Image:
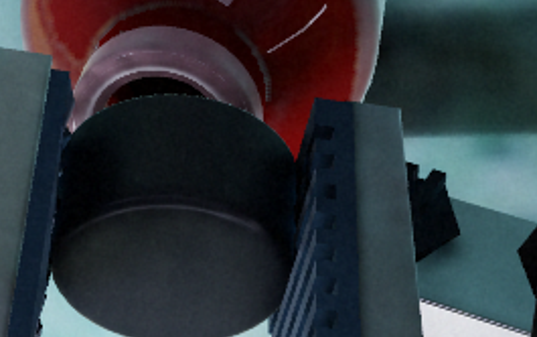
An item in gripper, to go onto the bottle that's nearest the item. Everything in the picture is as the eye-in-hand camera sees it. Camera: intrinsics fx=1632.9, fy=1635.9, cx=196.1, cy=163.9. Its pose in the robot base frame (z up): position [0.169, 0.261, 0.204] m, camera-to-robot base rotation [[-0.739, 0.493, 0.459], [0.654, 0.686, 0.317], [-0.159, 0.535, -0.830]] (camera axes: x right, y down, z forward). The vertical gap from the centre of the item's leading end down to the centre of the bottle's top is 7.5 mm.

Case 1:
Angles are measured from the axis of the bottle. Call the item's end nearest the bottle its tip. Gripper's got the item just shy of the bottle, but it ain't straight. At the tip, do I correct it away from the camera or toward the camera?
Away
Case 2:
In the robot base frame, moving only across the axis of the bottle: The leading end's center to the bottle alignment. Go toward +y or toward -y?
-y
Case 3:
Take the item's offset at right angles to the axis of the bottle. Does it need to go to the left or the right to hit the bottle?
left
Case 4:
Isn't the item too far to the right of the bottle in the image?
Yes
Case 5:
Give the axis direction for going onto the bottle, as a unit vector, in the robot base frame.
[0.00, 0.00, -1.00]
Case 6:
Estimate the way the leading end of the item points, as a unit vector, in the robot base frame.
[-0.10, -0.27, -0.96]
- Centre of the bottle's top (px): [161, 136]
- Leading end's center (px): [178, 176]
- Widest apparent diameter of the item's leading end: 239 px
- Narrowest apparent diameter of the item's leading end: 157 px
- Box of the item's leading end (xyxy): [59, 92, 298, 250]
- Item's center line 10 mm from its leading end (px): [173, 248]
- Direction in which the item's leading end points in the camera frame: [0.05, -0.75, 0.66]
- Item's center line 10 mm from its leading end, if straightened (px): [162, 228]
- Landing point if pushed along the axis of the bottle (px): [189, 139]
